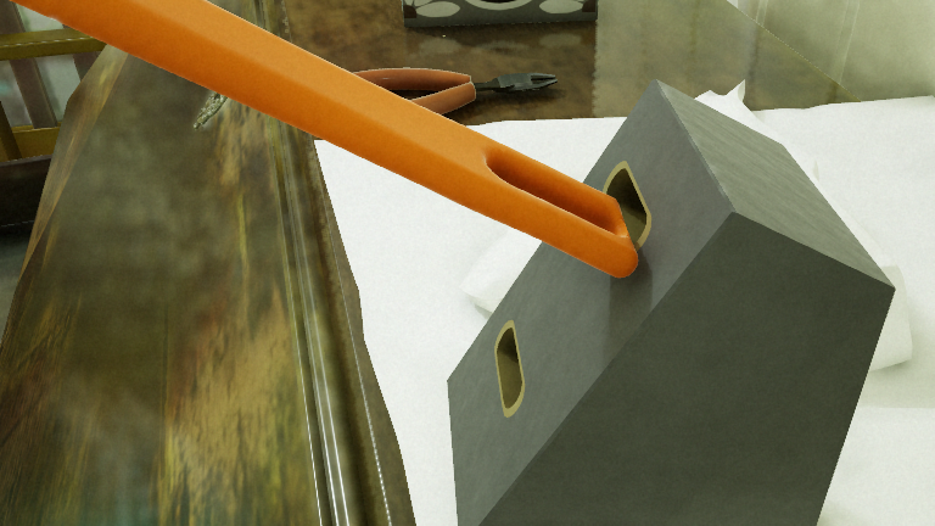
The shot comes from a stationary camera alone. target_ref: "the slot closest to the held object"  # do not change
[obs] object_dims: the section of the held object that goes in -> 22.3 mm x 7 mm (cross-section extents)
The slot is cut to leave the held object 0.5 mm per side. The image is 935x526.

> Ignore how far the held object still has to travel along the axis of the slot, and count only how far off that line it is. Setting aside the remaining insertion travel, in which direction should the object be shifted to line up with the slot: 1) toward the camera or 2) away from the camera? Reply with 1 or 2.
2

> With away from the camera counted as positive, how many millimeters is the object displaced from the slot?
-9 mm

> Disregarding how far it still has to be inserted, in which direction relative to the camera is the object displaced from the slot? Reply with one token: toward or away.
toward

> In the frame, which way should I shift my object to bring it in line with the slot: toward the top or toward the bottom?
top
